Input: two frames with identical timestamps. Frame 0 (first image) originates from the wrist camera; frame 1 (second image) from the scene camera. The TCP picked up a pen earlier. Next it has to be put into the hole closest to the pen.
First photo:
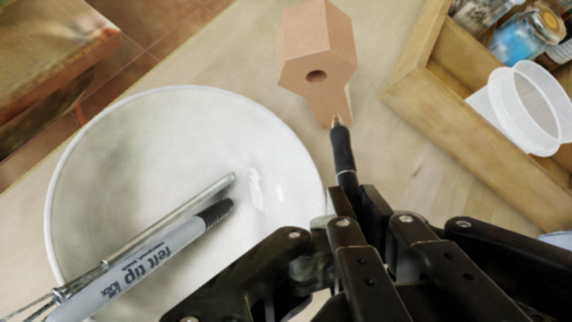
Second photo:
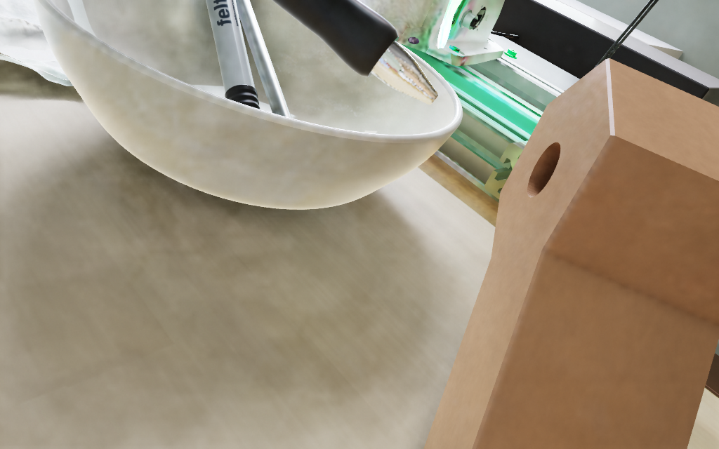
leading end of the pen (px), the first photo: [335, 114]
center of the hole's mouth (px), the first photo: [316, 76]
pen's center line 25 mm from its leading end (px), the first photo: [341, 145]
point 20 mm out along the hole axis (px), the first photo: [318, 103]
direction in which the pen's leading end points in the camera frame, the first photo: [-0.03, -0.79, 0.61]
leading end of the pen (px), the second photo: [434, 100]
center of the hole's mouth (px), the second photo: [543, 169]
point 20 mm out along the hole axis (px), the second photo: [465, 136]
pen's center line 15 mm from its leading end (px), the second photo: [379, 54]
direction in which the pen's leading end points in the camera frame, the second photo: [0.78, 0.63, 0.08]
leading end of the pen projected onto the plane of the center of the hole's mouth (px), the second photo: [565, 156]
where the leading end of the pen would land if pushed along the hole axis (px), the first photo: [331, 72]

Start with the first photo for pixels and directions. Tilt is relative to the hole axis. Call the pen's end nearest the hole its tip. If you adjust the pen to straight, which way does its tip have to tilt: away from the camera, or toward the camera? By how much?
Toward the camera, 16 degrees

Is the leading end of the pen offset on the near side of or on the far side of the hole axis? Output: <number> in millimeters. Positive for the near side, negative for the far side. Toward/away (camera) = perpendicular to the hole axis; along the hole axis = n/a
+2

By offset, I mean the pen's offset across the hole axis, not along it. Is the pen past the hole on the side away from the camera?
No

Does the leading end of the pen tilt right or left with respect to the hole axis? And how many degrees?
left, 2 deg

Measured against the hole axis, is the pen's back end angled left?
no

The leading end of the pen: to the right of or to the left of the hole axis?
right

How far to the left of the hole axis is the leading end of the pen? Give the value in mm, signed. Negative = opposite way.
-10
